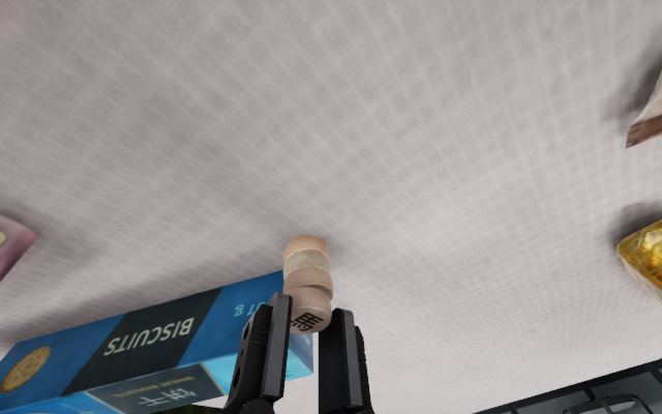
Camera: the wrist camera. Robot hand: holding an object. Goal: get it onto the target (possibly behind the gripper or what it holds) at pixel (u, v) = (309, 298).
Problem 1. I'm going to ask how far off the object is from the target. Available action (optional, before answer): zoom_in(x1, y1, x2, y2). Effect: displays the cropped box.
zoom_in(240, 240, 350, 350)
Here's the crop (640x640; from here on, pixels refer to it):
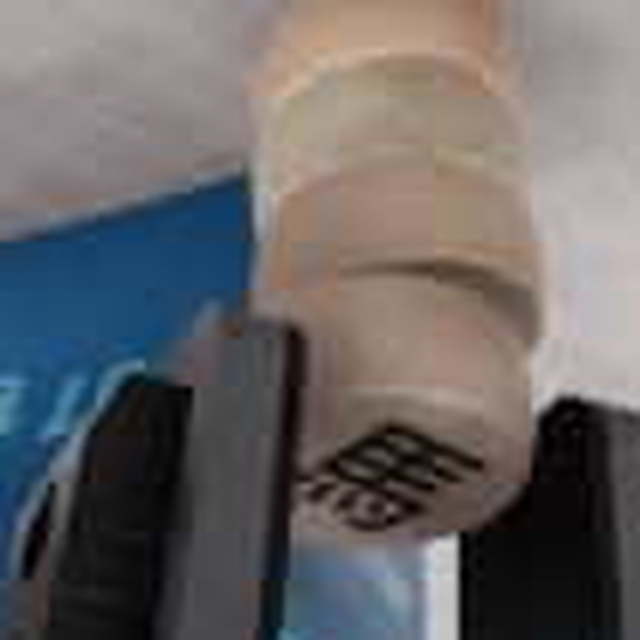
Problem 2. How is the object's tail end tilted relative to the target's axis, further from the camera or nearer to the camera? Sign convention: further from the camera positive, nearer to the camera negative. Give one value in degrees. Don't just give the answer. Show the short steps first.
If it were straight, the object would be seen about 60° from end-on
It's seen about 58° from end-on
Its tail end leans 60 - 58 = 2° nearer to the camera, so its leading end points further from the camera
Final answer: -2
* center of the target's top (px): (403, 341)
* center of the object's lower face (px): (378, 356)
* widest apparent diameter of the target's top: 291 px
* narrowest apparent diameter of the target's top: 156 px
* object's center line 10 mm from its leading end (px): (376, 472)
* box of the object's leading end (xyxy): [228, 268, 526, 434]
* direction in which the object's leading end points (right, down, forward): [-0.06, -0.63, 0.78]
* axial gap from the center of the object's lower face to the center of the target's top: 2.2 mm
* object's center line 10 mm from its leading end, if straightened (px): (383, 473)
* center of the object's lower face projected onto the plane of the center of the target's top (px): (377, 332)
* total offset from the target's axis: 2.7 mm
